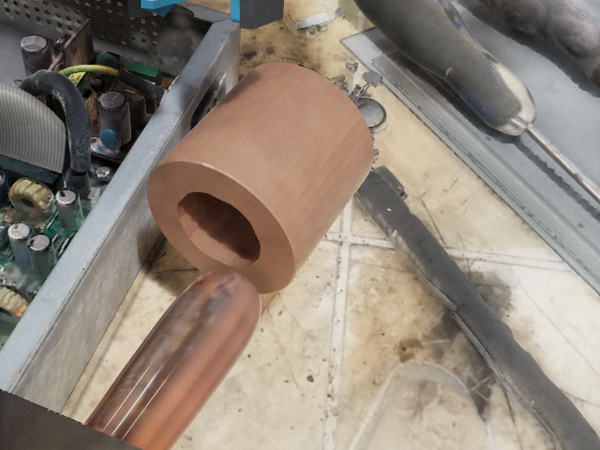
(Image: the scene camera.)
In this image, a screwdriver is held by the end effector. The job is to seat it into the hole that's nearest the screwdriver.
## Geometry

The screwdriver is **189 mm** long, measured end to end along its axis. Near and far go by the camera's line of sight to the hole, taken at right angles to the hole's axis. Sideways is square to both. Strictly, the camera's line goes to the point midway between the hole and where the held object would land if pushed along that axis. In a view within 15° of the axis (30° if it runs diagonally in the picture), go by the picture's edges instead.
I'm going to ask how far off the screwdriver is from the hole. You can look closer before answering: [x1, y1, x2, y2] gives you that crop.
[100, 90, 460, 450]
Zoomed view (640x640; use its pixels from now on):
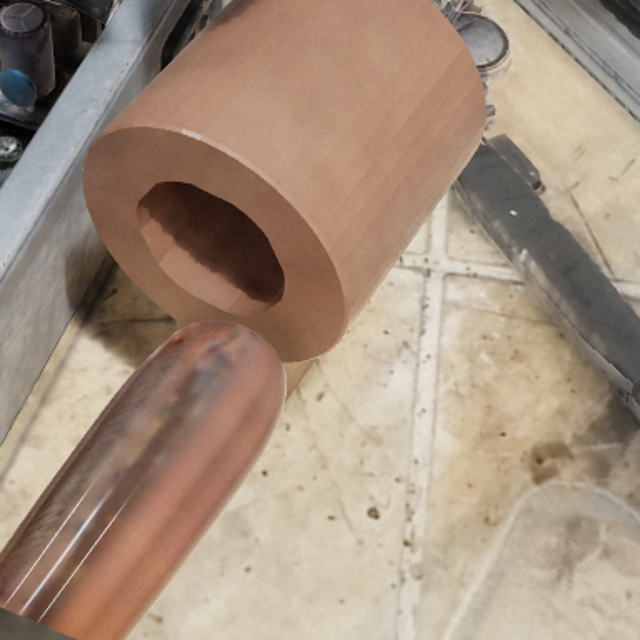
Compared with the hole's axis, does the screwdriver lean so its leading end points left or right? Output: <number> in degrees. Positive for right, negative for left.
-1
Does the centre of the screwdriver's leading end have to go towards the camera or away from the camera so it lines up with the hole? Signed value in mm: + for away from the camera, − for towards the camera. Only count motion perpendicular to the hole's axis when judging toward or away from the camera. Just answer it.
-5.3
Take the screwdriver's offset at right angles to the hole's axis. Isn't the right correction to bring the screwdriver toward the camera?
Yes
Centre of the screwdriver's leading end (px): (250, 346)
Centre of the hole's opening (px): (209, 251)
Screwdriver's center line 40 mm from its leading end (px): (104, 540)
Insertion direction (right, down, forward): [0.49, -0.65, 0.59]
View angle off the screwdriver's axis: 61°
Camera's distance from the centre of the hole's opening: 22.7 cm
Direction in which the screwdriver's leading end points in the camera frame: [0.48, -0.66, 0.58]
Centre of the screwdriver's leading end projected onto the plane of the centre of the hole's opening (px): (269, 320)
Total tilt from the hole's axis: 1°
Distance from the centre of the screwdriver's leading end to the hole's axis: 15.5 mm
